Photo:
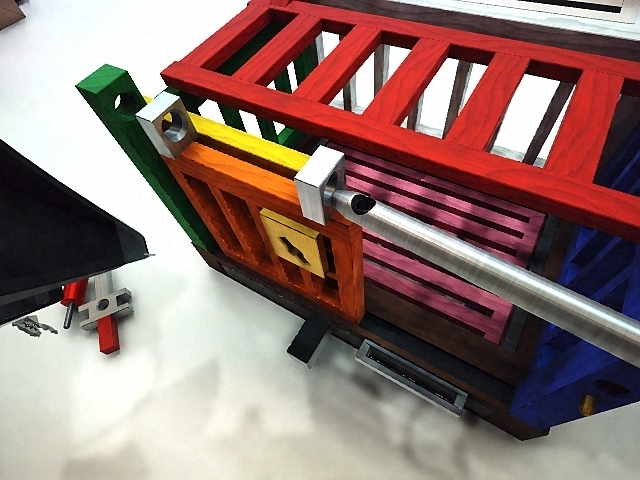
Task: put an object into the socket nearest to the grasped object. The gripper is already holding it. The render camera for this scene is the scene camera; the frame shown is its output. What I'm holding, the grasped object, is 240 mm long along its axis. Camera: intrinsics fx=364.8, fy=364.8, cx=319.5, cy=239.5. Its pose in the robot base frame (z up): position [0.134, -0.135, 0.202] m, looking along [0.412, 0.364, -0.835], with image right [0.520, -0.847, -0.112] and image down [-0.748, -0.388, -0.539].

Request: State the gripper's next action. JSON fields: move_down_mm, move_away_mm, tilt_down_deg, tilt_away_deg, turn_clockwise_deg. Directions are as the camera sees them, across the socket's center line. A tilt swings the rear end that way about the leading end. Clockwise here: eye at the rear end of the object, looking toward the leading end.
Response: {"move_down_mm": -2.4, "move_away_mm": -0.2, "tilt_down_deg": -4, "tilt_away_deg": 6, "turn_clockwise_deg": 0}
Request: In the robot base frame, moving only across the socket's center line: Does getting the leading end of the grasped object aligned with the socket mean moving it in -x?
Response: No
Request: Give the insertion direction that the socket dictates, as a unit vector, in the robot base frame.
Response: [0.00, 1.00, -0.01]
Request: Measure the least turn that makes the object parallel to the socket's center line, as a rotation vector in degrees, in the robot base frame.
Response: [2, 0, 6]
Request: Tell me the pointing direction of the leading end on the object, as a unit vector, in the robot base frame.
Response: [0.11, 0.99, -0.05]
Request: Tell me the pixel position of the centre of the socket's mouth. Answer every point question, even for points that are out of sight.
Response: [333, 187]
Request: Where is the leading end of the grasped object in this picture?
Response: [334, 197]
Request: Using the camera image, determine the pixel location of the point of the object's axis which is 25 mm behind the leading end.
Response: [413, 235]
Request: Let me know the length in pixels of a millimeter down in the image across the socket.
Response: 3.6
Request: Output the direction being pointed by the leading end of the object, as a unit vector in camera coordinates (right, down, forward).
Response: [-0.78, -0.44, 0.45]
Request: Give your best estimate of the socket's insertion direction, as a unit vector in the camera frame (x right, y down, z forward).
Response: [-0.85, -0.38, 0.37]
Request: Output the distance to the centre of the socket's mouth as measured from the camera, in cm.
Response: 10.4 cm
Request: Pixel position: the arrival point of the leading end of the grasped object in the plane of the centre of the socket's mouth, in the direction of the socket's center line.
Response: [330, 195]
